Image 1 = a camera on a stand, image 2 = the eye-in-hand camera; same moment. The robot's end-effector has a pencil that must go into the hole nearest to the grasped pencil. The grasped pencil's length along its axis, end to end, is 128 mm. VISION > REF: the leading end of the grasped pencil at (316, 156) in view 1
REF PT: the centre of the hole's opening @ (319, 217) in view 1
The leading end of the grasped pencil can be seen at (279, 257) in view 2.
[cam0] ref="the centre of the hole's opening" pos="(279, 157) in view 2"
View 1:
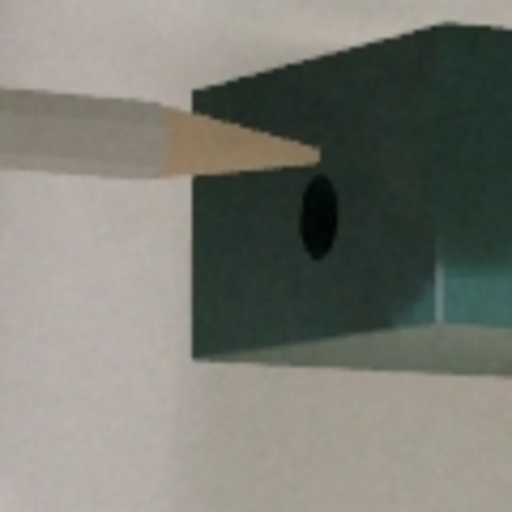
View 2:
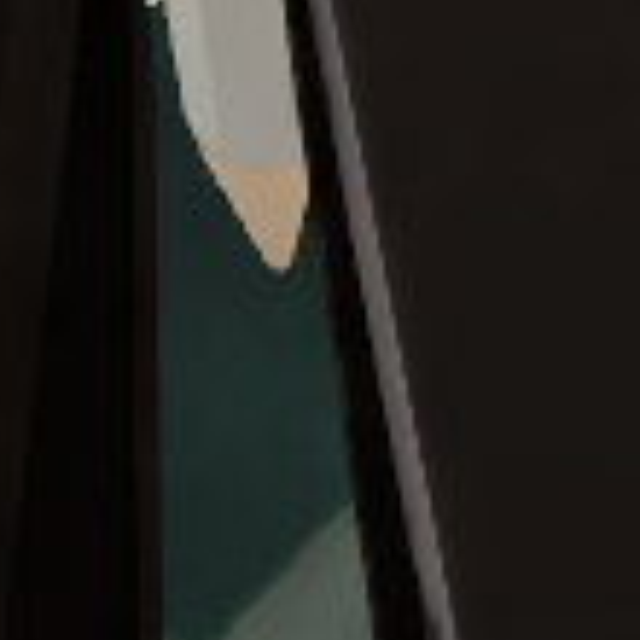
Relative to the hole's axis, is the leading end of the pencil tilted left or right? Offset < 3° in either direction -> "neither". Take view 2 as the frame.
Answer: neither

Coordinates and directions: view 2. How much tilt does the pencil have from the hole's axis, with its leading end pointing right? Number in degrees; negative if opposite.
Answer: -1

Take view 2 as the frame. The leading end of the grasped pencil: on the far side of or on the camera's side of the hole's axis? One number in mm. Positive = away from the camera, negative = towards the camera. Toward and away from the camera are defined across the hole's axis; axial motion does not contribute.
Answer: -6.2

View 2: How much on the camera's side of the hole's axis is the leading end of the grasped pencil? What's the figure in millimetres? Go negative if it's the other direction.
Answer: 6.2
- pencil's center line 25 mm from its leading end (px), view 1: (20, 129)
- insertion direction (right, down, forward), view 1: [0.85, -0.01, 0.53]
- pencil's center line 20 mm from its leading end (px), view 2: (248, 42)
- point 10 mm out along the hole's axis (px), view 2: (262, 53)
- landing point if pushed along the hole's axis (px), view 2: (283, 282)
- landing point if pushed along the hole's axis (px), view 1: (345, 158)
